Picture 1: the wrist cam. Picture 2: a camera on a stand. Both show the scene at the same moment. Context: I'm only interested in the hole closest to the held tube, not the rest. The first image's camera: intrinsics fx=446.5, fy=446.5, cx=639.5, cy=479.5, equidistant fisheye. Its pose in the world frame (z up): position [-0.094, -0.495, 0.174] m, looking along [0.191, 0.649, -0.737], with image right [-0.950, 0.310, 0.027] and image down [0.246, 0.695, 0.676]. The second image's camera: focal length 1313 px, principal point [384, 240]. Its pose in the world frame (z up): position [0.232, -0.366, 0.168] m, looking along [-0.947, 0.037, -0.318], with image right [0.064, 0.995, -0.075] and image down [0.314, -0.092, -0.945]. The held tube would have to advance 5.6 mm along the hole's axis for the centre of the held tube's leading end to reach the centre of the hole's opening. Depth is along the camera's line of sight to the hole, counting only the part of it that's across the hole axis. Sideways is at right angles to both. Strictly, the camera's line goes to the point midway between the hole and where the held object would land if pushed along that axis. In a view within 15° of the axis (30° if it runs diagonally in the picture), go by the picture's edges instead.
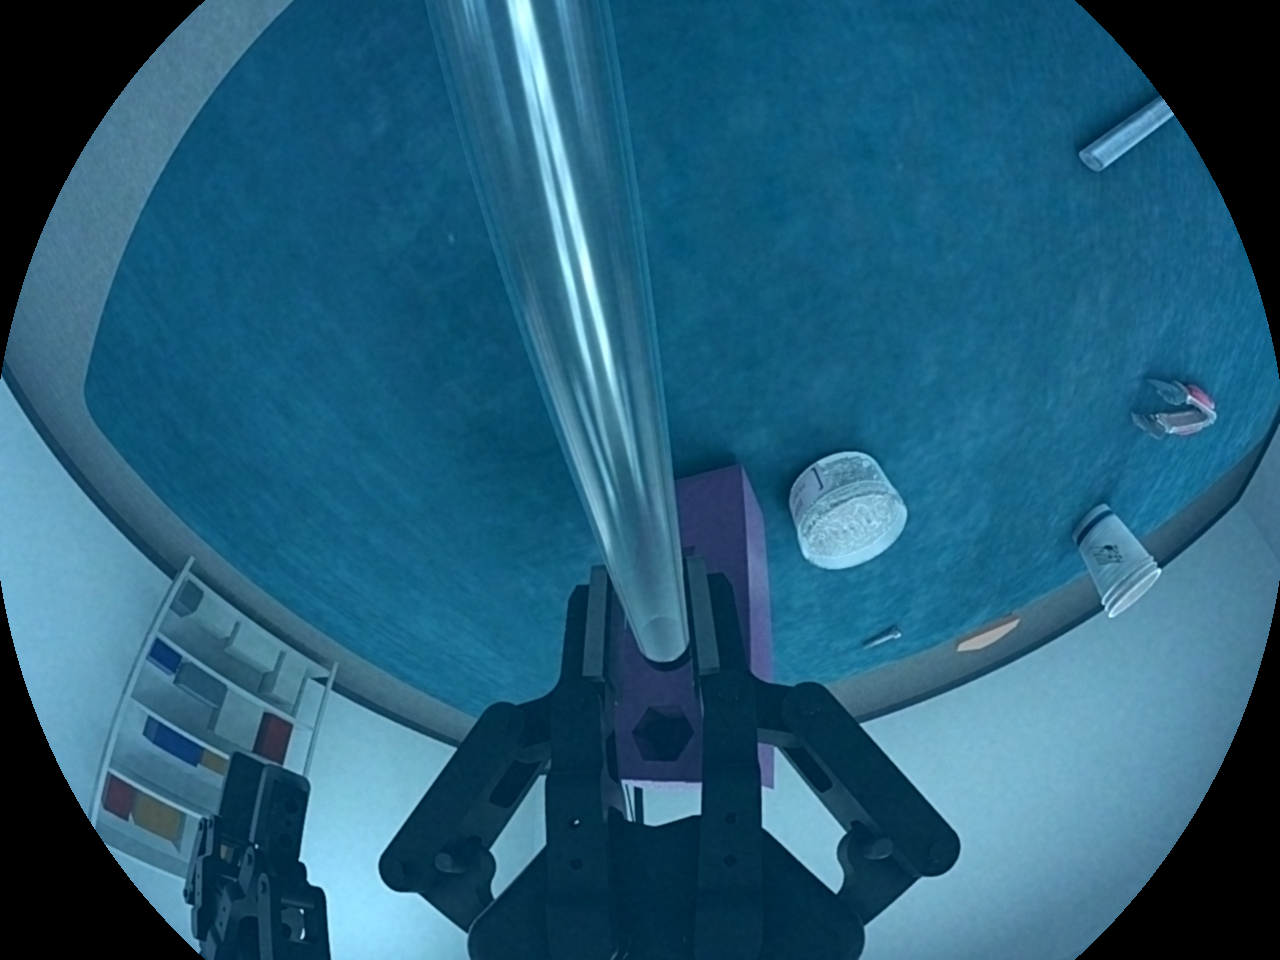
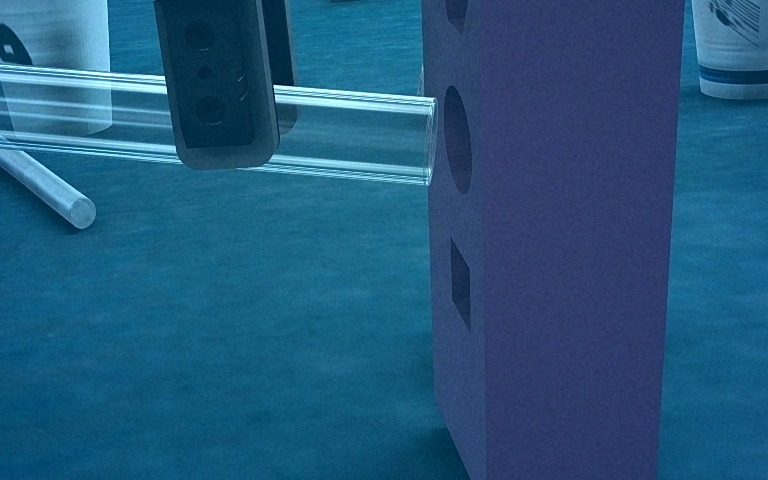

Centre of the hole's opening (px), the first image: [669, 642]
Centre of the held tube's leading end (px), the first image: [663, 638]
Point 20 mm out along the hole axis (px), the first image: [648, 621]
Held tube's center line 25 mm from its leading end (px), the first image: [657, 614]
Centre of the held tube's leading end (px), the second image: [433, 142]
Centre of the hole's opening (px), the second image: [457, 140]
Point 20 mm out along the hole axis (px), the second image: [371, 151]
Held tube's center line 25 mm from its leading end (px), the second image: [324, 133]
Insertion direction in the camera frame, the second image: [0.98, -0.13, 0.16]
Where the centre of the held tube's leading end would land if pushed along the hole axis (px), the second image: [457, 139]
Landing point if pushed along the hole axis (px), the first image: [668, 643]

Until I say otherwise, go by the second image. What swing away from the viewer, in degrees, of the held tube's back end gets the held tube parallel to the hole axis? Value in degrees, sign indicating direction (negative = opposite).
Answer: -16

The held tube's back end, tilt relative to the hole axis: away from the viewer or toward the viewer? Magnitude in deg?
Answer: 16 degrees away

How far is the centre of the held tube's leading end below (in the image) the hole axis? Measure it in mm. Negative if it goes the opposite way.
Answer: -0.3

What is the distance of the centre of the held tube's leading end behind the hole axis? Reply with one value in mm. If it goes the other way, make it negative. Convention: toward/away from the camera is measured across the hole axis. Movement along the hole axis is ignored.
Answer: -0.5

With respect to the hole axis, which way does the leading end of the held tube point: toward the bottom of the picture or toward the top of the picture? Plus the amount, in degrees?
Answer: 12 degrees down

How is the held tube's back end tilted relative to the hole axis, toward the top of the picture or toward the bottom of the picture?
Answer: Up
